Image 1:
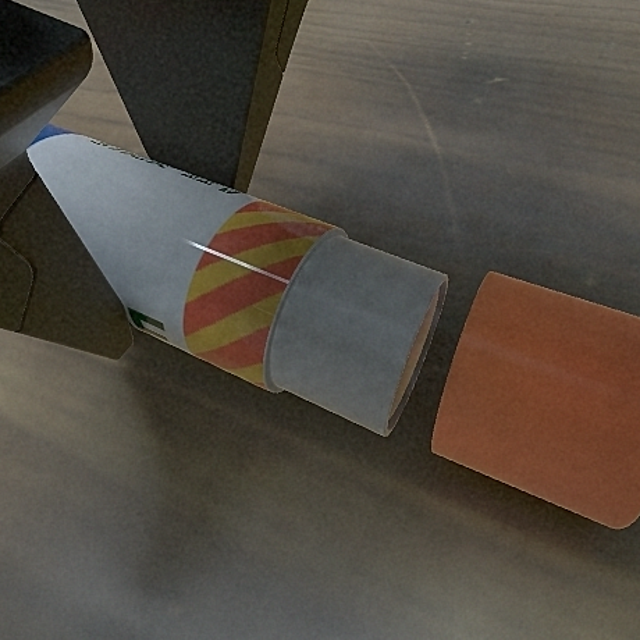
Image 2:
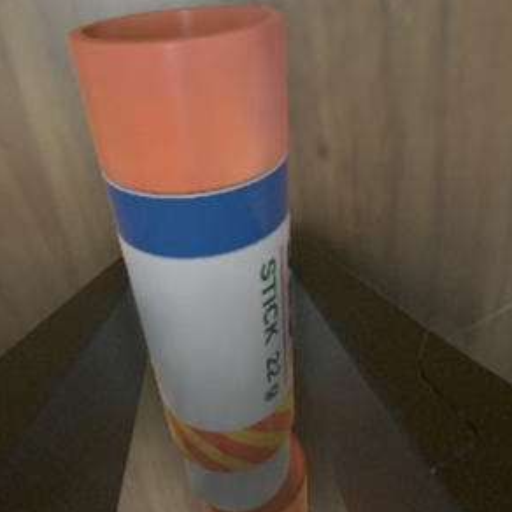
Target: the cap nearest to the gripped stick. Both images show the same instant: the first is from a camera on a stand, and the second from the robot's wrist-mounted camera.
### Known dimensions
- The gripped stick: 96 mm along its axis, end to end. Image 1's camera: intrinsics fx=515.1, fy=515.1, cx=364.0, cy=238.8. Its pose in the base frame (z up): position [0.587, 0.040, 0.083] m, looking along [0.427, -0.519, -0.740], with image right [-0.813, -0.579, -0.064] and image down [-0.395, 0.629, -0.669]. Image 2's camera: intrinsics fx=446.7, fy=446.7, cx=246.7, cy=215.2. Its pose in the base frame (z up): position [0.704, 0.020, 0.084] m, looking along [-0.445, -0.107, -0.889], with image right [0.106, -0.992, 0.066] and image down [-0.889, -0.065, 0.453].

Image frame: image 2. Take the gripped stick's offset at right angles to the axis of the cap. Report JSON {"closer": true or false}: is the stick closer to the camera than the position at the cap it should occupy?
{"closer": true}
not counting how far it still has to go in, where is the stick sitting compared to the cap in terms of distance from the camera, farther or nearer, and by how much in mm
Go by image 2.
nearer, 1.8 mm
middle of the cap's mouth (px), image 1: (463, 359)
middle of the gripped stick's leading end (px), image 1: (419, 354)
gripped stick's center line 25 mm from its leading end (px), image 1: (271, 293)
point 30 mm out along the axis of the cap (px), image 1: (289, 296)
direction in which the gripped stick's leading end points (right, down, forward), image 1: [0.91, 0.33, -0.27]
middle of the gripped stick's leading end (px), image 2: (237, 456)
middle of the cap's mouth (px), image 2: (250, 463)
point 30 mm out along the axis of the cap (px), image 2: (241, 375)
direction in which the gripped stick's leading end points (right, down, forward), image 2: [0.07, 0.85, 0.53]
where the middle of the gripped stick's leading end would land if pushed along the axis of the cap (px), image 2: (239, 471)
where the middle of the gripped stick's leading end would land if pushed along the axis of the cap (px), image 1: (458, 369)
